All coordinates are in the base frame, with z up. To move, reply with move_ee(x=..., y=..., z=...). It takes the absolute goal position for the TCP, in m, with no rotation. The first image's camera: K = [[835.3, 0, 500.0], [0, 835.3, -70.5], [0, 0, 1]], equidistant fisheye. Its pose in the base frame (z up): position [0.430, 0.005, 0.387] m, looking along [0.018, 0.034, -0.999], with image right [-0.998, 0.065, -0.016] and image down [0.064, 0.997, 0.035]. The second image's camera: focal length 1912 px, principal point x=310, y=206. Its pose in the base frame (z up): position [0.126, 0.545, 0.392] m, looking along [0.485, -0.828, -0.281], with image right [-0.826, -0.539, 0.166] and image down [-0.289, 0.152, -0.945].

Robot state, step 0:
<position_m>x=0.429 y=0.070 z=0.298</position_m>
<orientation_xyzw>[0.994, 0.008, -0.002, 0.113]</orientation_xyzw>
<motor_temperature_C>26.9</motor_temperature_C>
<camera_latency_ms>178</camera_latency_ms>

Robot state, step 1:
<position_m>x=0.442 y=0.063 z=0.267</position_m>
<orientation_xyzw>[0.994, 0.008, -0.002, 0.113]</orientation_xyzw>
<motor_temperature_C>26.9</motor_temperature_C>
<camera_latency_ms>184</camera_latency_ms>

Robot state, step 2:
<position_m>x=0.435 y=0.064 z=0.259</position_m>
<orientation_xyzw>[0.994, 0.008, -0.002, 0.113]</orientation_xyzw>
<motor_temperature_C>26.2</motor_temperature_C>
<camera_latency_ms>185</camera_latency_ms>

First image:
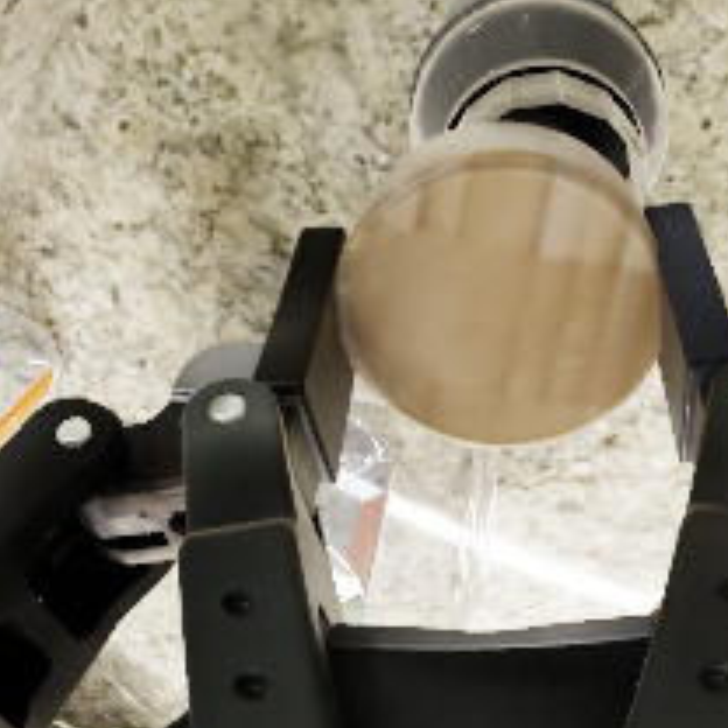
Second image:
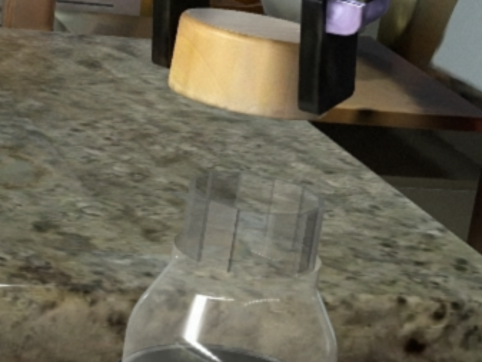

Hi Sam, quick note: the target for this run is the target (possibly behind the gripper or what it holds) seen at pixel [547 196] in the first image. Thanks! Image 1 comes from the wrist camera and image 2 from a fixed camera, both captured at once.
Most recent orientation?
[0.994, 0.008, -0.002, 0.113]
